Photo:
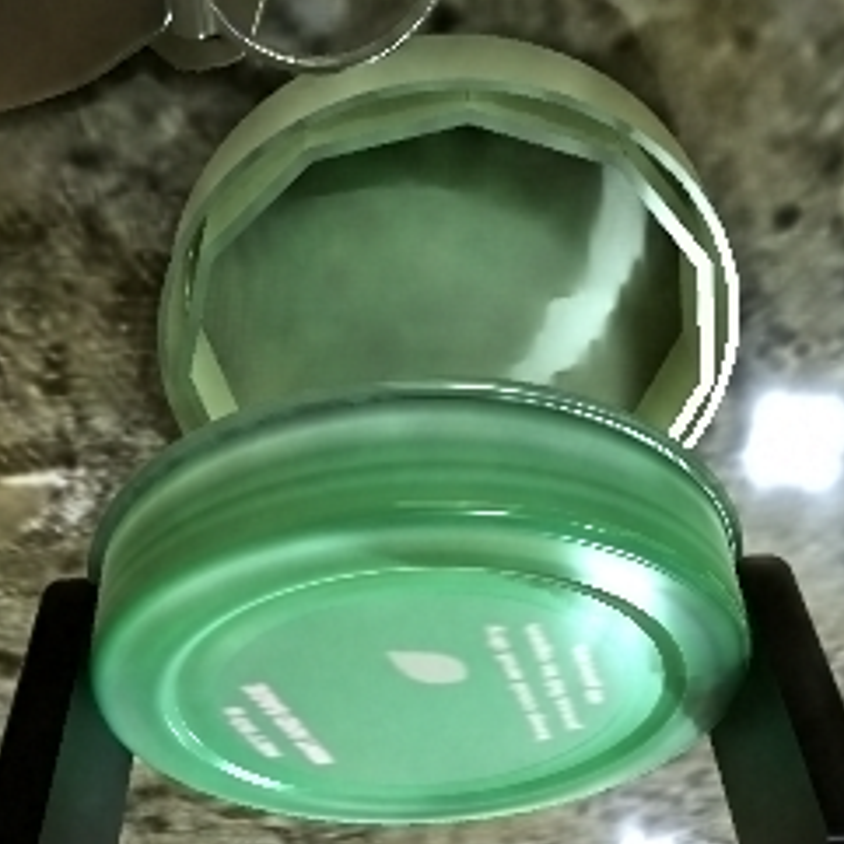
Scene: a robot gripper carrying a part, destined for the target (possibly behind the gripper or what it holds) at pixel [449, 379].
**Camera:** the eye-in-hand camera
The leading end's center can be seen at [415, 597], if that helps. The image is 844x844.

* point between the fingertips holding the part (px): [414, 581]
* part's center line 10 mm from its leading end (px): [419, 674]
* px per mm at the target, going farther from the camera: 6.9
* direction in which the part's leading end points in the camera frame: [-0.03, -0.83, 0.56]
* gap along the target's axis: 20.6 mm
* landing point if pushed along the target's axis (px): [410, 477]
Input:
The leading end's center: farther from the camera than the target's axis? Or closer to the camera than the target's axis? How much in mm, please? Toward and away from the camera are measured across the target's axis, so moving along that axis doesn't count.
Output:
farther, 15.0 mm
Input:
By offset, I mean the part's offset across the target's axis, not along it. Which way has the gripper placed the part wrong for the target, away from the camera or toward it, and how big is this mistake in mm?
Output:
Away from the camera, 15.0 mm.
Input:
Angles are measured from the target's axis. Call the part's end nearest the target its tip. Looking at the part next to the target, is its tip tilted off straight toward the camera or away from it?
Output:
Its tip is tilted off toward the camera.
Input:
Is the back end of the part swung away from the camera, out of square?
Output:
Yes
